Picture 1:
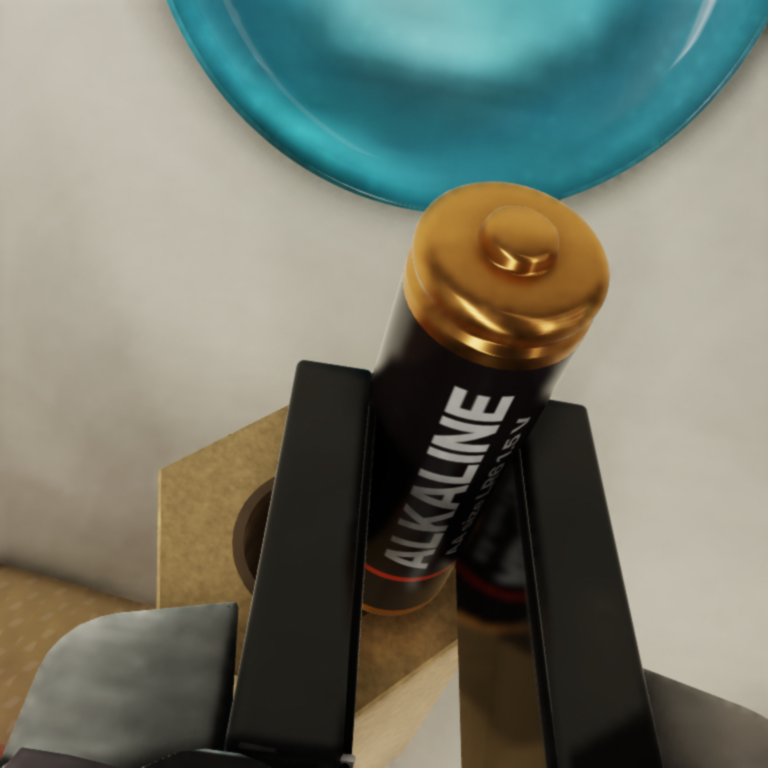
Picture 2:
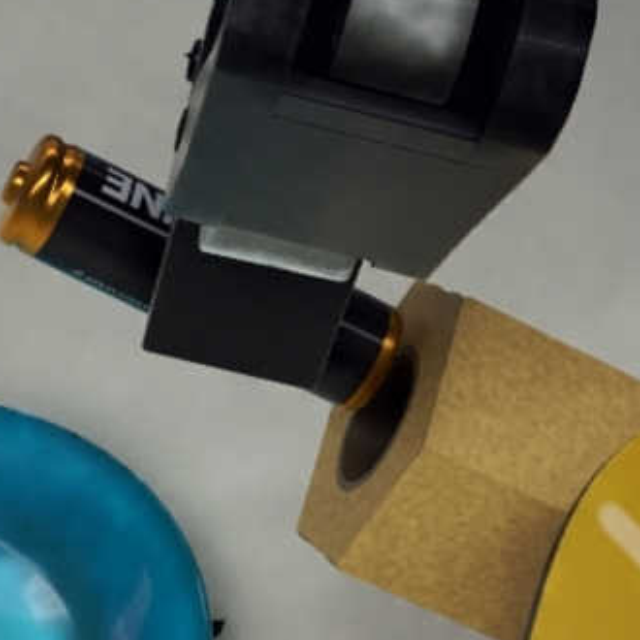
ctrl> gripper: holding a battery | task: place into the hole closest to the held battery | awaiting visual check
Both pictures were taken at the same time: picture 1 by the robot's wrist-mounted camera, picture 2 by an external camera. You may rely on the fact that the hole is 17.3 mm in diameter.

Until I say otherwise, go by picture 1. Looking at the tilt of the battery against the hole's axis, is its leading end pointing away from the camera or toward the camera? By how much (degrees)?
Away, 0.4°

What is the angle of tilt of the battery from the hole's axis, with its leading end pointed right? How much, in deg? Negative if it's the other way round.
-1.0

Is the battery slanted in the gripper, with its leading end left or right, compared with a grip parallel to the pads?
Left
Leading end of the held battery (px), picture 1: (385, 557)
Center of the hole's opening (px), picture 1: (320, 541)
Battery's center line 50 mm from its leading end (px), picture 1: (521, 232)
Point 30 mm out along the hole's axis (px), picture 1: (359, 381)
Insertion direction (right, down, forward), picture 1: [-0.17, 0.60, 0.79]
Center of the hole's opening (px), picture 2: (377, 418)
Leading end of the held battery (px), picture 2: (377, 362)
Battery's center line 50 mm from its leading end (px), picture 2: (10, 180)
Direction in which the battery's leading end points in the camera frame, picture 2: [0.86, 0.42, 0.28]
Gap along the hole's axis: 1.7 mm
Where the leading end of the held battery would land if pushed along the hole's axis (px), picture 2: (388, 368)
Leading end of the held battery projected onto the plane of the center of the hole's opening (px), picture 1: (382, 564)

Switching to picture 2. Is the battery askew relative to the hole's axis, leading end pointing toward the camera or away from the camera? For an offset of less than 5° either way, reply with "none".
none

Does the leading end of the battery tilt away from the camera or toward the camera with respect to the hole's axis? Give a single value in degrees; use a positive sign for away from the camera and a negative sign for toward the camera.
-0.3

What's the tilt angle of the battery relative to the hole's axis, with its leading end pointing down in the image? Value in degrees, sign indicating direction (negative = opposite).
1.0
